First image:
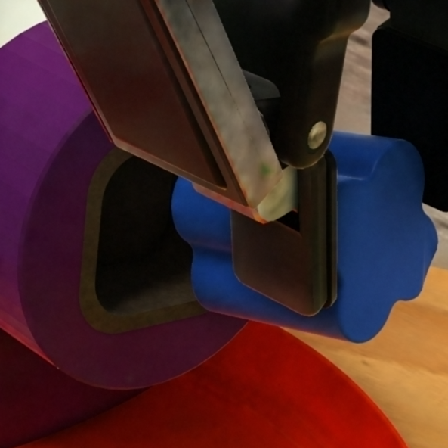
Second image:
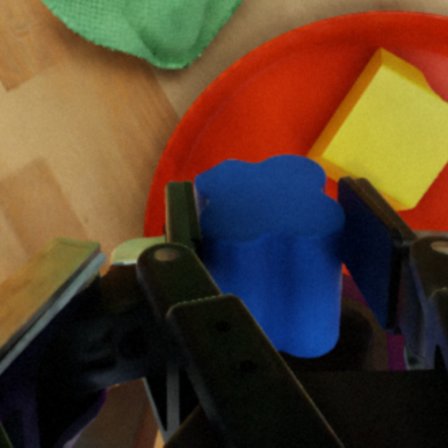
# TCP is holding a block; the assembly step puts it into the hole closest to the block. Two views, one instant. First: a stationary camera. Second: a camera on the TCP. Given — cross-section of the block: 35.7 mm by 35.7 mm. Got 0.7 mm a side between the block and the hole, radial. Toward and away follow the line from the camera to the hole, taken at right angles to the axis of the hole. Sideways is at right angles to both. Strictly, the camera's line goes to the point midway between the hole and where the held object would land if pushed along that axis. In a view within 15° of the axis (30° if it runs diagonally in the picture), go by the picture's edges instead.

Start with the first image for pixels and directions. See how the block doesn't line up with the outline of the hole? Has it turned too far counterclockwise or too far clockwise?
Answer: counterclockwise
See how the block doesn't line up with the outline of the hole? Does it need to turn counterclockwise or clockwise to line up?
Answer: clockwise
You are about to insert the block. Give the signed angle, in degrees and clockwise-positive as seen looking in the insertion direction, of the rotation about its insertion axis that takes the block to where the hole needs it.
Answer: +19°
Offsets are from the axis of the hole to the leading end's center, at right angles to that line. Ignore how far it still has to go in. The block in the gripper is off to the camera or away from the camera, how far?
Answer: Away from the camera, 9 mm.
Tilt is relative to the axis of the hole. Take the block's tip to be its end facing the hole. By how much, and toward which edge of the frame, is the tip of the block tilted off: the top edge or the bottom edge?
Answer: 14° toward the bottom edge
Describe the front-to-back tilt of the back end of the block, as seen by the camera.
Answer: Leaning away from the camera
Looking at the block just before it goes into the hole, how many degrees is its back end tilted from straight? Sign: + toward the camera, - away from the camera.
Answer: -3°
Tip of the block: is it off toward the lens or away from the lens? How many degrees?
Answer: Toward the lens, 3°
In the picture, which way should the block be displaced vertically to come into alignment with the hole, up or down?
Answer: Down
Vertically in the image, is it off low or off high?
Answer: High
